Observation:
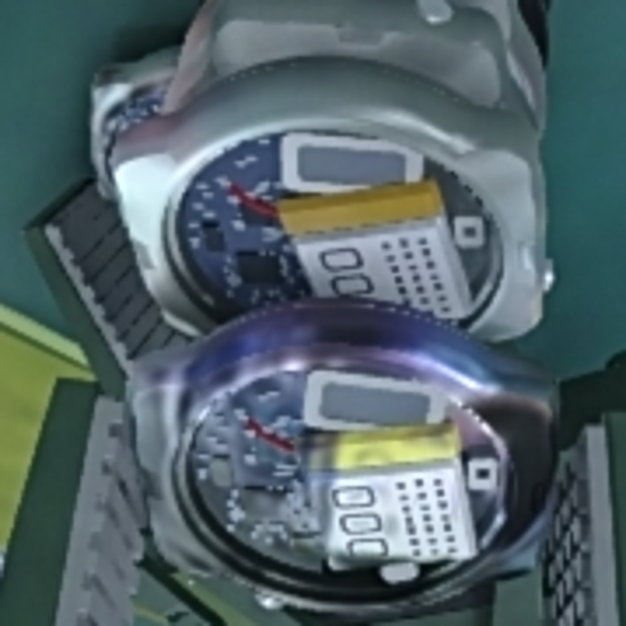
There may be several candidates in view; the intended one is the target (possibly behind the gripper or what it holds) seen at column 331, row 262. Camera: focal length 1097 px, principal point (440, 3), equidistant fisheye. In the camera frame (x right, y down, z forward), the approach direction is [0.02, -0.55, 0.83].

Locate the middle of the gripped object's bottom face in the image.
(347, 440)
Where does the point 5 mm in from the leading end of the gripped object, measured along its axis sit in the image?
(345, 470)
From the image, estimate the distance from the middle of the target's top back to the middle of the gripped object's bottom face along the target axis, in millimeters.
10.2 mm
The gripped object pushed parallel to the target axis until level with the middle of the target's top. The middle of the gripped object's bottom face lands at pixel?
(354, 372)
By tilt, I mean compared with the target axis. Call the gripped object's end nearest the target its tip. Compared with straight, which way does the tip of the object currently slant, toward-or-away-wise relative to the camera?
Away from the camera
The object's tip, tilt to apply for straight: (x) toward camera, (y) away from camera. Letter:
x
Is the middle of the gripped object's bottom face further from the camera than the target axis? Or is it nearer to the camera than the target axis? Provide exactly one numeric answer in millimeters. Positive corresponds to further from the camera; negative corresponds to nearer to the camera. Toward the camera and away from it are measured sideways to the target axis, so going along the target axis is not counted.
19.3
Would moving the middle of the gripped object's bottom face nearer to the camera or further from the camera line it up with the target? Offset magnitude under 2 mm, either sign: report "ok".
nearer
